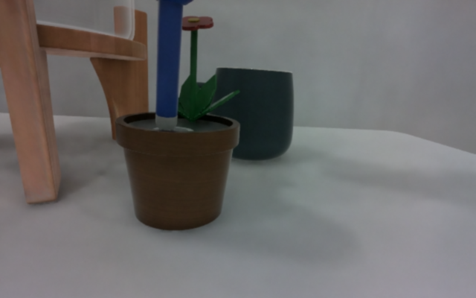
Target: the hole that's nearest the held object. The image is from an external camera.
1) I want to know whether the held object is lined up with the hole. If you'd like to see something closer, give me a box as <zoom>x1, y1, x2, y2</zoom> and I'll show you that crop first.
<zoom>110, 40, 210, 140</zoom>
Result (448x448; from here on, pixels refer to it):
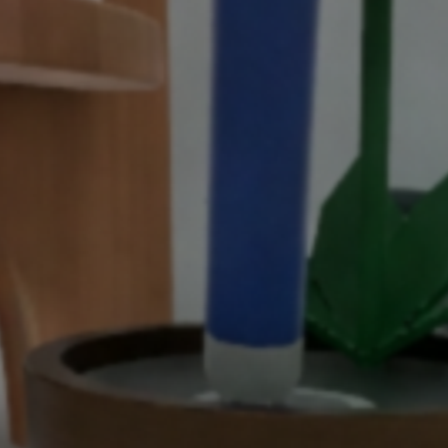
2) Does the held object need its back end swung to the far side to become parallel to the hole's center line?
yes
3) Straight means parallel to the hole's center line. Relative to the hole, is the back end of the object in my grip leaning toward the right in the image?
Yes
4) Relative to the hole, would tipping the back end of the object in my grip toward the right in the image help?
No
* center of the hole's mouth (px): (281, 405)
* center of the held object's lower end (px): (252, 392)
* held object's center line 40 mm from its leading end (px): (265, 26)
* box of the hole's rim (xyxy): [215, 393, 346, 419]
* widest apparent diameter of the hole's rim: 132 px
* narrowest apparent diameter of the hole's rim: 26 px
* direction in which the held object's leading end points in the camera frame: [-0.13, 0.92, 0.37]
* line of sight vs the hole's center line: 78 deg
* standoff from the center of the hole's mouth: 2 mm
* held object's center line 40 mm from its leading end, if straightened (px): (250, 25)
